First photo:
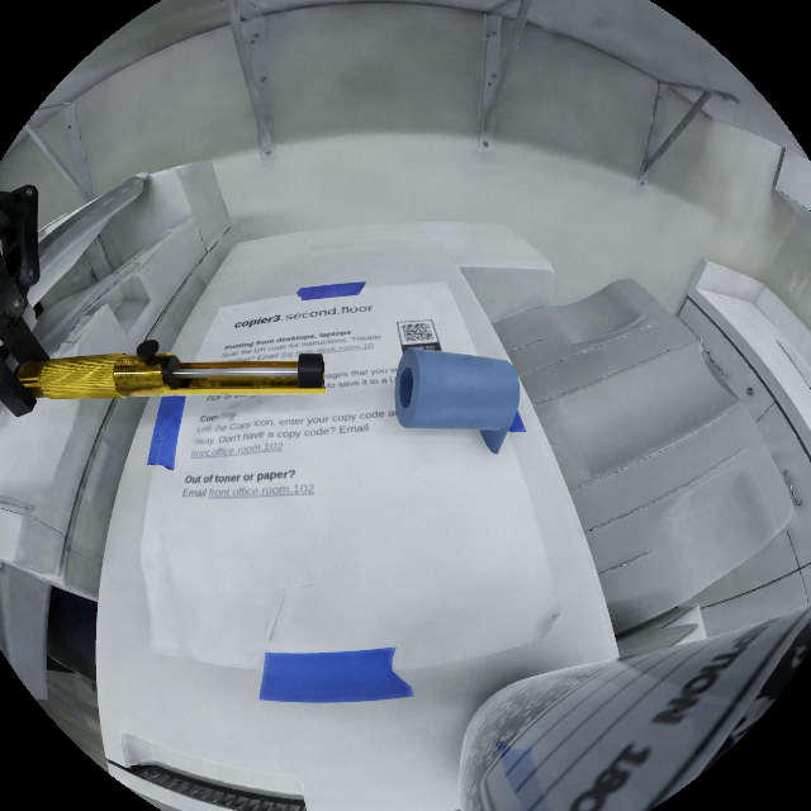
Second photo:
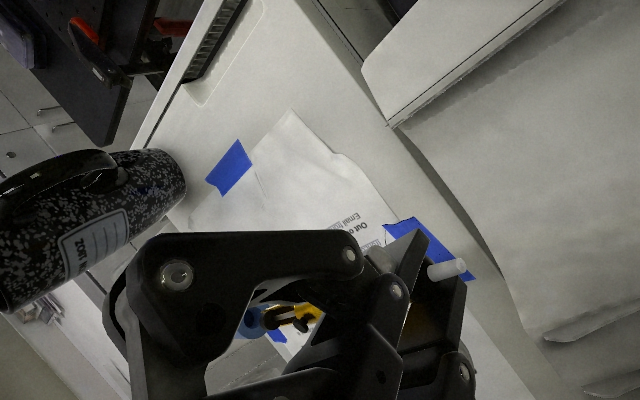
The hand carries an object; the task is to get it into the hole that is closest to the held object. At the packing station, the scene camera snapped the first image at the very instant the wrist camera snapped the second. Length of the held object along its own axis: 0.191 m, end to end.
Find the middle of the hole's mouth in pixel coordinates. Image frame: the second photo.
[253, 317]

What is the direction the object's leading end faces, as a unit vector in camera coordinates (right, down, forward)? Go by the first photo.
[0.96, 0.00, 0.29]

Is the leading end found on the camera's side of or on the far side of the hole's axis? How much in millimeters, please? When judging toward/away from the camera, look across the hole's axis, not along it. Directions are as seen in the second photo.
0 mm

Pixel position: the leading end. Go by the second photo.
[268, 319]

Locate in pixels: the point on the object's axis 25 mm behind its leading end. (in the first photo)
[267, 374]

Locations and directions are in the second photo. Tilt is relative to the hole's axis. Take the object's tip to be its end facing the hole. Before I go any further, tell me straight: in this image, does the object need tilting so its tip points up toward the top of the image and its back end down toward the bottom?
Yes

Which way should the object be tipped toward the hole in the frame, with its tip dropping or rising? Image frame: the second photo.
rising

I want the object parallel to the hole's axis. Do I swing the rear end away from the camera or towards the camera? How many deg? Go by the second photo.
1° towards

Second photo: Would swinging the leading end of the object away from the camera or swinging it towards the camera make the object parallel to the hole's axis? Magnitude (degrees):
1° away

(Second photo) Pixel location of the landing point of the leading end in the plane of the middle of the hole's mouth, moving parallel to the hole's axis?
[254, 321]

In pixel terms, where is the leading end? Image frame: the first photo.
[325, 374]

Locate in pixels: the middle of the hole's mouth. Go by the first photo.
[405, 387]

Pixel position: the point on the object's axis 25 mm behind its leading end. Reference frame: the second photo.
[280, 316]

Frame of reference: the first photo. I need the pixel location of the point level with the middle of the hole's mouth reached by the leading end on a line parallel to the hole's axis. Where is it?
[405, 379]
